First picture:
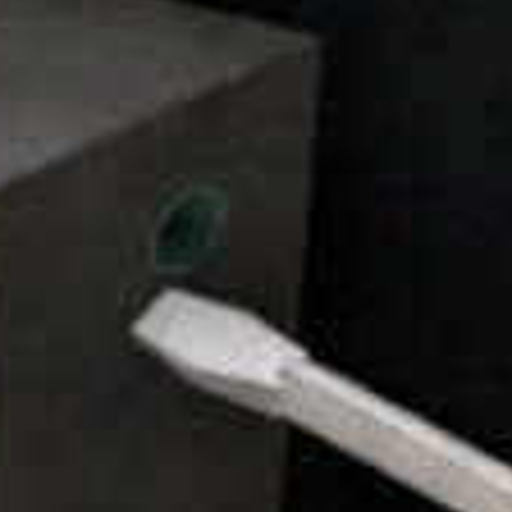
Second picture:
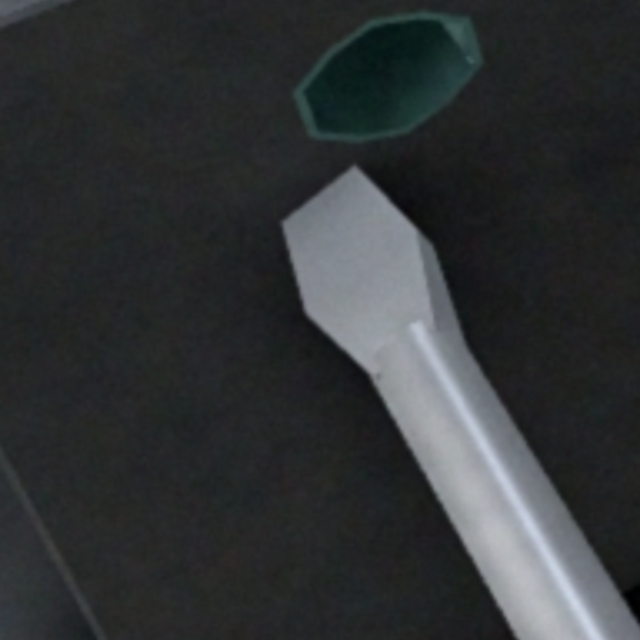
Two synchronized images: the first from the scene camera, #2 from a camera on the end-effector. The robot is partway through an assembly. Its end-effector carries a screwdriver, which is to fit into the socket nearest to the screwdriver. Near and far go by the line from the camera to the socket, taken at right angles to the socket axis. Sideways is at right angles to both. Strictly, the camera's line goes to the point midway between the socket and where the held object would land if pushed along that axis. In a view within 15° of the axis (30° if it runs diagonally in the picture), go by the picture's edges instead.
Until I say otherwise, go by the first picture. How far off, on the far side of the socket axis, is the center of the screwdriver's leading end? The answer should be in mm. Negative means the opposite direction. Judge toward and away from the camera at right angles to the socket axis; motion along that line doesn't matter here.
-2.4

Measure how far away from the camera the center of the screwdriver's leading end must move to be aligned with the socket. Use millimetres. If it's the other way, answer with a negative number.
2.4

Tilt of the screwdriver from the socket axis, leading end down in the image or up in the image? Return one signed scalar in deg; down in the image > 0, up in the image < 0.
-7

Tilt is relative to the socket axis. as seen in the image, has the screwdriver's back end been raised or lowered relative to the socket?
it's been lowered.

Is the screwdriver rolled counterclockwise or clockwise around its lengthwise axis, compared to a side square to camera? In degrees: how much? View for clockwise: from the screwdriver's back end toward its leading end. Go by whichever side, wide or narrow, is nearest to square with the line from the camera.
clockwise, 35°

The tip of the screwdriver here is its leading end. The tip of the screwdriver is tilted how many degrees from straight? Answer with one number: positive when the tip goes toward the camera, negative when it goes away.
+7°

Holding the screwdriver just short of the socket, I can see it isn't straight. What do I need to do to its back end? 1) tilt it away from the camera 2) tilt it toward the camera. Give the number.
2
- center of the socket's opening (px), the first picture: (187, 230)
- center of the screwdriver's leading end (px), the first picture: (150, 311)
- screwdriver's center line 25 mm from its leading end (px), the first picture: (408, 448)
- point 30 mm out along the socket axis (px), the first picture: (506, 342)
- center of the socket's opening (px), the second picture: (389, 77)
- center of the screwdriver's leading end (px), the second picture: (321, 197)
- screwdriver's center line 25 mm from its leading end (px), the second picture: (517, 528)
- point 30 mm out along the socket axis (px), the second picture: (613, 409)
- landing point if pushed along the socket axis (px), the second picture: (318, 192)
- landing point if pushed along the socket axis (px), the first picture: (145, 309)

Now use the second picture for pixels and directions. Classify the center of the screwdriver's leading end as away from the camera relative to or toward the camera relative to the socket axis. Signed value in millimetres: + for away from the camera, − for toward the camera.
4.2

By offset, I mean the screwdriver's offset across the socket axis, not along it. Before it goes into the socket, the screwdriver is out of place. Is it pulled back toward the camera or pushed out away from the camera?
Pushed out

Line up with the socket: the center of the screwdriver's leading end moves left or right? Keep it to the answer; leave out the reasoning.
right

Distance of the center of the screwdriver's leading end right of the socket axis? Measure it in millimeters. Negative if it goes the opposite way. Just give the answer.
-6.7
